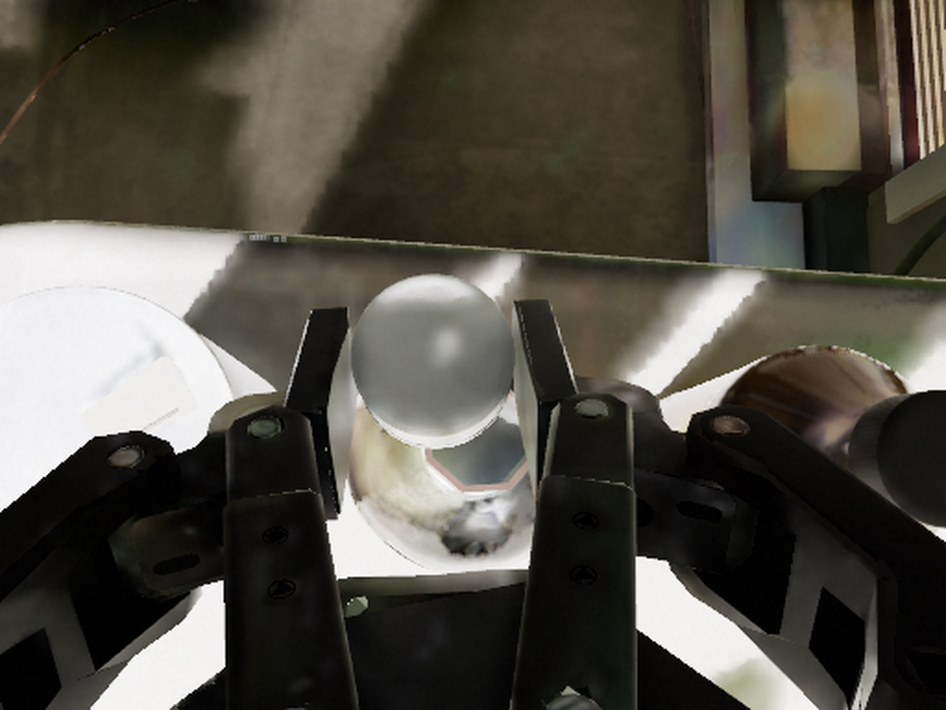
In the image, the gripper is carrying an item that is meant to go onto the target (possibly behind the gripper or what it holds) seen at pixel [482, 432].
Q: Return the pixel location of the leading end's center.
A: (435, 370)
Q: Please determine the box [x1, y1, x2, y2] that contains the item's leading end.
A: [358, 295, 511, 447]
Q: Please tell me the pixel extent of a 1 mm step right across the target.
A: 4.9
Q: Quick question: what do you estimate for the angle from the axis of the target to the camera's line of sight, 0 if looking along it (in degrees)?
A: 5°
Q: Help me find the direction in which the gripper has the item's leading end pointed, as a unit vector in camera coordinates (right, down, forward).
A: [-0.04, 0.16, 0.99]
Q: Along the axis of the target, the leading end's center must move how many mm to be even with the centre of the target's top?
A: Unclear from nearly end-on: about 2 to 22 mm. A side view would help.
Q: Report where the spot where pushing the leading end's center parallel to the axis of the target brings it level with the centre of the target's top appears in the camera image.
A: (434, 375)
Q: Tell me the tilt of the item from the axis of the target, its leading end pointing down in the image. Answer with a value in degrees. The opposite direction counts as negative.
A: 1
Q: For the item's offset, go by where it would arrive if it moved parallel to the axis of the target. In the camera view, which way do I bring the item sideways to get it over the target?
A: To the right
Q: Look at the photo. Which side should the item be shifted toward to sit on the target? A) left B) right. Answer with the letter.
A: B
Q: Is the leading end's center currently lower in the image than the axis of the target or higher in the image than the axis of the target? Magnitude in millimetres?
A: higher, 12 mm
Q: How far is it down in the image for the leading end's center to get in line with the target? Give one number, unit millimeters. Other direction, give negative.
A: 12
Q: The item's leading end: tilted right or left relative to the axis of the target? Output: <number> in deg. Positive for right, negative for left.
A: 1
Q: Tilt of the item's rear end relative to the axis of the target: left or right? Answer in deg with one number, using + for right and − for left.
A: -1
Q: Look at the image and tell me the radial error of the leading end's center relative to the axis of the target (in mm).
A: 15 mm
